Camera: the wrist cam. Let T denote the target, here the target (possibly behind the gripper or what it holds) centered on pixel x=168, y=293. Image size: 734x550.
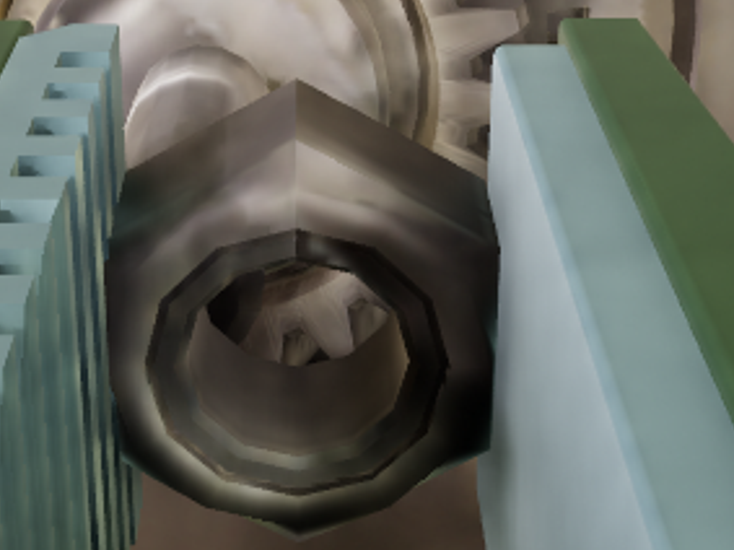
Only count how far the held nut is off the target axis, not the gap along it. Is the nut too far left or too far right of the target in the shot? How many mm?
Right, 6 mm
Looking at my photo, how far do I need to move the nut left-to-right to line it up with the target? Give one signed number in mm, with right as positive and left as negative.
-6 mm
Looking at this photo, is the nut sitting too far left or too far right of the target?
It's sitting too far right.
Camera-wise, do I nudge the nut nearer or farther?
farther
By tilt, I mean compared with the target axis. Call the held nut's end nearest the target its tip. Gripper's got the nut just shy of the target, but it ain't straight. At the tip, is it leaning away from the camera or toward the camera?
Toward
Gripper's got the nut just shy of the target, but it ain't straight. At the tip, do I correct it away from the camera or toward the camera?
Away
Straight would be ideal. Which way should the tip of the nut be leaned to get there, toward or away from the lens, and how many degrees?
Away from the lens, 7°
